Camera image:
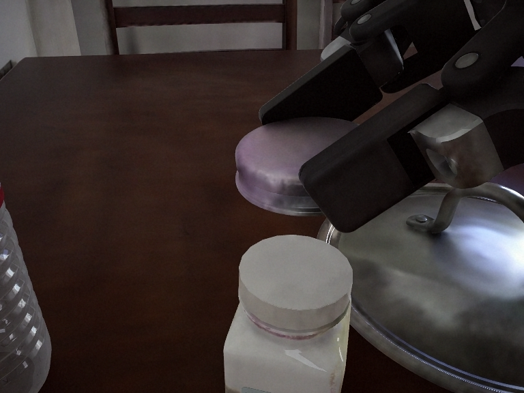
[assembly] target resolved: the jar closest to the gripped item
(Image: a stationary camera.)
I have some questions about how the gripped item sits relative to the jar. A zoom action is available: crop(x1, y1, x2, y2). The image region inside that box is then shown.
crop(150, 123, 420, 393)
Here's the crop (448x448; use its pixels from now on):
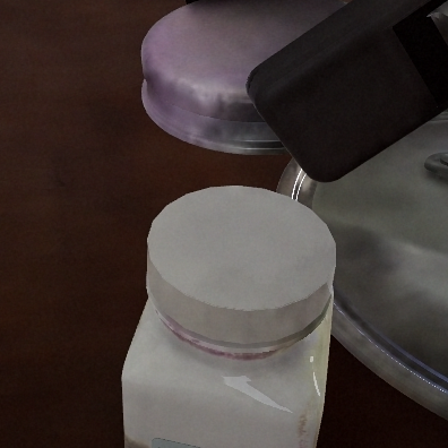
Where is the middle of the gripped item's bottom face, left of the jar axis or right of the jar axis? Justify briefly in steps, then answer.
Bottom at [263, 88], jar at [241, 241]
Gap along the axis ≈ 35.4 mm
Pushed straight on, it lands at [250, 239]
Its miss has a component of 8.8 px right
Scale that way ≈ 4.89 px/mm
Offset = 8.8 / 4.89 = 1.8 mm
Final answer: Right
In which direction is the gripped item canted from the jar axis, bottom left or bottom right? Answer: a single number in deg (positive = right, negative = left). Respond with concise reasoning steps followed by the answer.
Bottom at [263, 88]
10 mm back along its center line: [262, 37]
If it were straight, that would be at [268, 38]
The difference has a component of 5.6 px left
At about 5.77 px/mm, that's 5.6 / 5.77 = 1.0 mm
Its rear end leans asin(1.0 / 10) = 6° that way, so its bottom points right
Final answer: +6
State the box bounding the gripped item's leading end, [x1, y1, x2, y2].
[142, 36, 389, 157]
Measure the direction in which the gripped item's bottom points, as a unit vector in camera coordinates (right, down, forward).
[0.07, 0.86, 0.51]
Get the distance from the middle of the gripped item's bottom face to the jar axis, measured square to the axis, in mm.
2.0 mm
